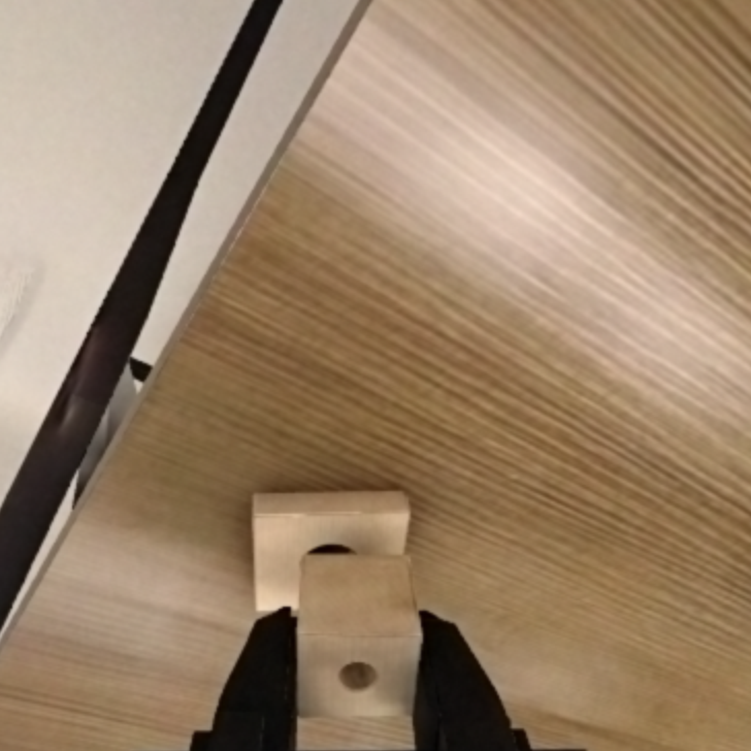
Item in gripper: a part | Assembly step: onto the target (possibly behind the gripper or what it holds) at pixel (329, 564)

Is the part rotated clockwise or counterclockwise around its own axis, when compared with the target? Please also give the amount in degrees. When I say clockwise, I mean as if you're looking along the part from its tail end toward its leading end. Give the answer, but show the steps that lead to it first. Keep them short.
Across its leading end, its midline runs from (301, 593) to (406, 593)
Matched to the target, that would run from (301, 592) to (406, 594)
So it's rolled about 1° counterclockwise
Final answer: 1° counterclockwise
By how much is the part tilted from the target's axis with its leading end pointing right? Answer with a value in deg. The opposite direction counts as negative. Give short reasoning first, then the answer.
Leading end at (354, 593)
20 mm back along its center line: (356, 647)
If it were straight, that would be at (361, 655)
The difference has a component of 4.7 px left
At about 3.77 px/mm, that's 4.7 / 3.77 = 1.2 mm
Its tail end leans asin(1.2 / 20) = 3° that way, so its leading end points right
Final answer: +3
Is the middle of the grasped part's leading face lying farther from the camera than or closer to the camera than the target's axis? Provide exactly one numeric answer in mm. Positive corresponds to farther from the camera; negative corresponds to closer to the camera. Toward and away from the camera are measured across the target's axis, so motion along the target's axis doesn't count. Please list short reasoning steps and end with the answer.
Leading end at (354, 593), target at (329, 564)
Gap along the axis ≈ 11.2 mm
Pushed straight on, it lands at (350, 563)
Its miss has a component of 1.3 px farther from the camera
Scale that way ≈ 2.18 px/mm
Offset = 1.3 / 2.18 = 0.6 mm
Final answer: +0.6
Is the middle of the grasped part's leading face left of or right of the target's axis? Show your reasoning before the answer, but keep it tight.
Leading end at (354, 593), target at (329, 564)
Gap along the axis ≈ 11.2 mm
Pushed straight on, it lands at (350, 563)
Its miss has a component of 21.1 px right
Scale that way ≈ 3.26 px/mm
Offset = 21.1 / 3.26 = 6.5 mm
Final answer: right
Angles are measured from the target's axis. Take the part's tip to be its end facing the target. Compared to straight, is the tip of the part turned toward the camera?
No
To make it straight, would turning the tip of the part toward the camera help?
Yes
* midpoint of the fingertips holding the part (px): (354, 642)
